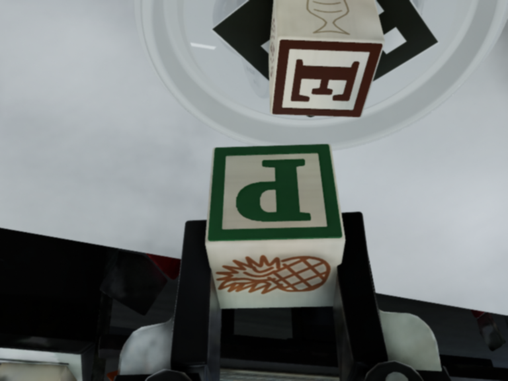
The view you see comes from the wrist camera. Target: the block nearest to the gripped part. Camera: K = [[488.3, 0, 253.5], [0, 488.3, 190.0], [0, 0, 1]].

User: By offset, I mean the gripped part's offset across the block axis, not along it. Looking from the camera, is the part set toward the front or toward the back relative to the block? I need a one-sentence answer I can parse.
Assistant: It is set toward the back.
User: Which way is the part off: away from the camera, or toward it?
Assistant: away
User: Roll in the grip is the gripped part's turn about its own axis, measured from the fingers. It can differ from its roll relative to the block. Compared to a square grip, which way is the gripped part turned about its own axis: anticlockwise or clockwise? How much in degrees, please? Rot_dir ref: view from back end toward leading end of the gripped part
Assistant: clockwise, 1°
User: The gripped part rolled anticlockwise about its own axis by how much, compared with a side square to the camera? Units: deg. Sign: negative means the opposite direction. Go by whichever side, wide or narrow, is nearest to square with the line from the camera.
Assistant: 0
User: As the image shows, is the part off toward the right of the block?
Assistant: No
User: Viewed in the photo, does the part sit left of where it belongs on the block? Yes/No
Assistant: Yes
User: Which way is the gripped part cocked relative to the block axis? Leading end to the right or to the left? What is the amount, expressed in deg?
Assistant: left, 1°
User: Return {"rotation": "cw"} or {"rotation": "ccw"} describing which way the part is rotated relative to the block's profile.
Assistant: {"rotation": "ccw"}
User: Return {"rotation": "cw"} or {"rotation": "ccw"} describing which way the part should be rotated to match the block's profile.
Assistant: {"rotation": "cw"}
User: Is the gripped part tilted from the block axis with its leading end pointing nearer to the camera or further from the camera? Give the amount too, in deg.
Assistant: further, 5°
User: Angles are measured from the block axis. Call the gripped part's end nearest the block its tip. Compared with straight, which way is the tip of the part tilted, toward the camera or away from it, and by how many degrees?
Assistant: Away from the camera, 5°
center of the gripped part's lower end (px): (272, 183)
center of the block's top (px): (323, 82)
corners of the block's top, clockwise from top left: (277, 37), (386, 42), (362, 119), (269, 116)
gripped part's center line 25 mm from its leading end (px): (275, 262)
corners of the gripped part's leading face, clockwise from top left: (212, 145), (331, 141), (323, 215), (222, 218)
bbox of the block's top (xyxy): [269, 37, 386, 119]
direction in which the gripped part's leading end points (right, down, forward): [0.00, -0.75, 0.66]
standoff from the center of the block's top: 31.3 mm
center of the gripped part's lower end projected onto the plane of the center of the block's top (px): (270, 102)
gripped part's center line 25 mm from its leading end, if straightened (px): (274, 266)
